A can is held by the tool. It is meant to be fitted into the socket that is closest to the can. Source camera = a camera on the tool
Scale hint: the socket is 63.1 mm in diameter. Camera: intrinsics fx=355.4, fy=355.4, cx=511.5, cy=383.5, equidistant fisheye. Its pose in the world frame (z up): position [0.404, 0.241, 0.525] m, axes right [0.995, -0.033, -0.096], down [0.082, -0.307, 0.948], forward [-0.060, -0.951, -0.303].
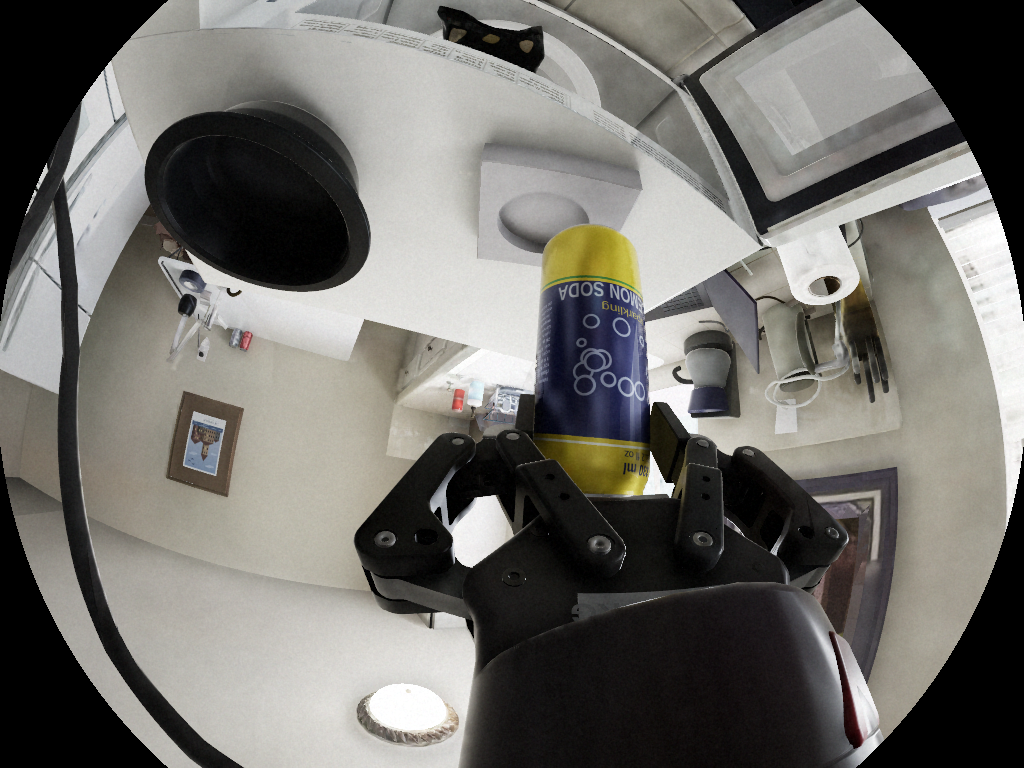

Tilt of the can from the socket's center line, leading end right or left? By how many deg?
Left, 1°
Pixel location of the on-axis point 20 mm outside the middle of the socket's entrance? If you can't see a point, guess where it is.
(541, 247)
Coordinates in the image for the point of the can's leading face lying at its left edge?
(548, 249)
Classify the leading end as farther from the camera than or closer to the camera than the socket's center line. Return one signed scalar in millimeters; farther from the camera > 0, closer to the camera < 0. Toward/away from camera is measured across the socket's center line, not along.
-6.3
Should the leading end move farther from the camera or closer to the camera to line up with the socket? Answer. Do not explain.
Farther
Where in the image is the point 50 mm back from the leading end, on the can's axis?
(591, 320)
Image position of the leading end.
(589, 251)
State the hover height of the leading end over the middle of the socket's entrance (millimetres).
27.1 mm
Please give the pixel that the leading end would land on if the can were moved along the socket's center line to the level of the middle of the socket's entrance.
(588, 220)
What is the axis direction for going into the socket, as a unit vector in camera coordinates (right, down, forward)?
[0.10, -0.95, 0.30]
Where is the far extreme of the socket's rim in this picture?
(544, 253)
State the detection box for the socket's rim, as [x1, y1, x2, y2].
[497, 191, 589, 253]
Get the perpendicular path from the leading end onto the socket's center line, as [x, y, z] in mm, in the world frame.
[-30.0, -8.6, 0.0]
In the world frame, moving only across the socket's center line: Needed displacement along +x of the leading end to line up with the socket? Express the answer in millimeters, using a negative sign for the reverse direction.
-30.0
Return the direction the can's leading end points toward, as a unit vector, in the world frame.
[-0.01, -0.02, -1.00]
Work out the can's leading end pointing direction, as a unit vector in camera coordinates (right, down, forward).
[0.09, -0.94, 0.33]
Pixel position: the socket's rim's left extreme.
(497, 225)
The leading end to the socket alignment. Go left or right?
Left
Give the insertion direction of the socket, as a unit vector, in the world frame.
[0.00, 0.00, -1.00]
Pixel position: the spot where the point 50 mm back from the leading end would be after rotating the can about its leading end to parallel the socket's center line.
(590, 321)
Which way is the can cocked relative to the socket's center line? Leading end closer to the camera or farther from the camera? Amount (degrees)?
Farther, 1°
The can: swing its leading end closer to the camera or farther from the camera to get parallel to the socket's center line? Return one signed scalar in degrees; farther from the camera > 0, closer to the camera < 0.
-1
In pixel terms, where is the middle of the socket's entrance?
(543, 225)
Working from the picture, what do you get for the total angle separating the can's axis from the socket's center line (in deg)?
1°
